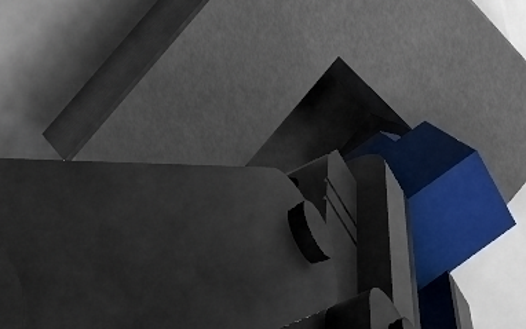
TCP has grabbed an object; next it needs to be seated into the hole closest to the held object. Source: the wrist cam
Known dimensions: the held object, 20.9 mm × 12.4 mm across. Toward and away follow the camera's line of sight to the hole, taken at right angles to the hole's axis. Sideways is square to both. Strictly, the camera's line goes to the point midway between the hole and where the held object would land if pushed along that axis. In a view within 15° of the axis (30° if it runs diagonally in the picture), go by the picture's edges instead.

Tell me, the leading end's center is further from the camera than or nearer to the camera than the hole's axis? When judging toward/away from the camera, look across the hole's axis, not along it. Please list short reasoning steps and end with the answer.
Leading end at [358, 176], hole at [321, 158]
Gap along the axis ≈ 3.0 mm
Pushed straight in, it lands at [350, 172]
Its miss has a component of 32.6 px further from the camera
Scale that way ≈ 6.06 px/mm
Offset = 32.6 / 6.06 = 5.4 mm
Final answer: Further
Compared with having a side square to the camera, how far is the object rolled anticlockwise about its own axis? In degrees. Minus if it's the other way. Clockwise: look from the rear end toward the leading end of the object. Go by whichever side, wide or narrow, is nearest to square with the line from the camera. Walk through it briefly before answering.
Across its leading end, its midline runs from [313, 208] to [403, 145]
Square to the camera, that would run from [324, 220] to [393, 133]
So it's rolled about 18° clockwise
Final answer: -18
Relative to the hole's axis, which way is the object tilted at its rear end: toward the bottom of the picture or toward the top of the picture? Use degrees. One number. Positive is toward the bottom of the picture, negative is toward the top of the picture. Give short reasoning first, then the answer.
Leading end at [358, 176]
20 mm back along its center line: [413, 220]
If it were straight, that would be at [418, 207]
The difference has a component of 13.4 px toward the bottom of the picture
At about 7.59 px/mm, that's 13.4 / 7.59 = 1.8 mm
Its rear end leans asin(1.8 / 20) = 5° that way, so its leading end points toward the top of the picture
Final answer: +5
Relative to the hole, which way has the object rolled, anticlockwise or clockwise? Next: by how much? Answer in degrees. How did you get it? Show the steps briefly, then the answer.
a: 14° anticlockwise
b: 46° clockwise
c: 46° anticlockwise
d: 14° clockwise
Across its leading end, its midline runs from [313, 208] to [403, 145]
Matched to the hole, that would run from [321, 218] to [396, 135]
So it's rolled about 14° clockwise
Final answer: d
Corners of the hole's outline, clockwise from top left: [338, 55], [412, 129], [305, 256], [225, 188]
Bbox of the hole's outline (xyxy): [225, 55, 412, 256]
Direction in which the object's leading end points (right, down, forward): [-0.32, -0.32, 0.89]
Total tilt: 5°
